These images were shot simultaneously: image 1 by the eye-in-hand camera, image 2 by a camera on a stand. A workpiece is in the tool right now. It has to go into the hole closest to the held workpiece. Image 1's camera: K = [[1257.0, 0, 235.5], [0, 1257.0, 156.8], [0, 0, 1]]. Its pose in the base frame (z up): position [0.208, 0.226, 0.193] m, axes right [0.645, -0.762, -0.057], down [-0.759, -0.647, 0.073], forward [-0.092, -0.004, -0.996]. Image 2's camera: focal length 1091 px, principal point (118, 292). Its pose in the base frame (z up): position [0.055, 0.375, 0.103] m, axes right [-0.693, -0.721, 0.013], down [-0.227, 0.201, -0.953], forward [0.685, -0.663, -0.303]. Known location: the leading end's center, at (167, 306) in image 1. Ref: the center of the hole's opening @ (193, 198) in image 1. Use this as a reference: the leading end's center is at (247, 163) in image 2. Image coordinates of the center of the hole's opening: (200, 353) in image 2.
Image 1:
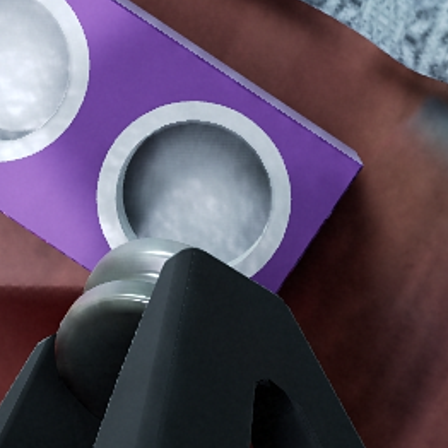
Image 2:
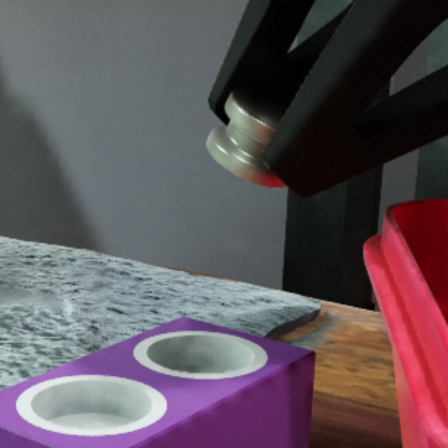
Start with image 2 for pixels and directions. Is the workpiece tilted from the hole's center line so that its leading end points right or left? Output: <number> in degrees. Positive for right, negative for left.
-23
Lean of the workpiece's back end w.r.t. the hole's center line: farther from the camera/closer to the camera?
closer
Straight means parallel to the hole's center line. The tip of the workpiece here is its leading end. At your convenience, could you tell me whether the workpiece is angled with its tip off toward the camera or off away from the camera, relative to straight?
Away
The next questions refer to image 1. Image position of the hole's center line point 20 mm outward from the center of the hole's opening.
(177, 216)
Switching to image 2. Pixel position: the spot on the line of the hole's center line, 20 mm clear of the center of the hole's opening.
(204, 253)
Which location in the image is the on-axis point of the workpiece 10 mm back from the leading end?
(272, 116)
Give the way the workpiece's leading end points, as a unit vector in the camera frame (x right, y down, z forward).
[-0.39, 0.79, 0.48]
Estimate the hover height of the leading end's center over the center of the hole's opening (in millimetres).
37
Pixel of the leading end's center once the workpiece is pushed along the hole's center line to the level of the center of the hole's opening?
(237, 354)
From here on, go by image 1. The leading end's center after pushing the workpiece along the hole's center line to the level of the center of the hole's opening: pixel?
(198, 252)
